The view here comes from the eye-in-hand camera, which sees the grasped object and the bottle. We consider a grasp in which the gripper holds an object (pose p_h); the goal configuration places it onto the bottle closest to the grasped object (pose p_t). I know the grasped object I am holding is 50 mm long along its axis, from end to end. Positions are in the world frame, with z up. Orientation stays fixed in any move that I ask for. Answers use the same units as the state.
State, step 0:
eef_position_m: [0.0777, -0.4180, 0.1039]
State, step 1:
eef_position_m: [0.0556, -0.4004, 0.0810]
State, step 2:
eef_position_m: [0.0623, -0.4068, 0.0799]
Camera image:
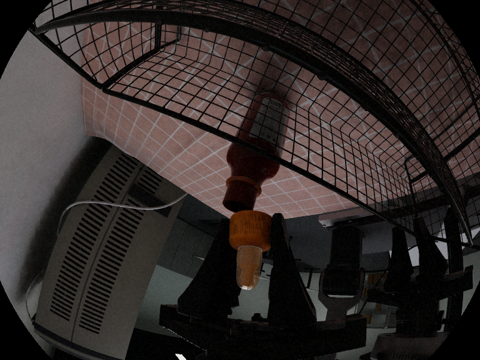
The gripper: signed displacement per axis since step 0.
[-0.0154, 0.0112, -0.0240]

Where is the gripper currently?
[0.0623, -0.4068, 0.0799]
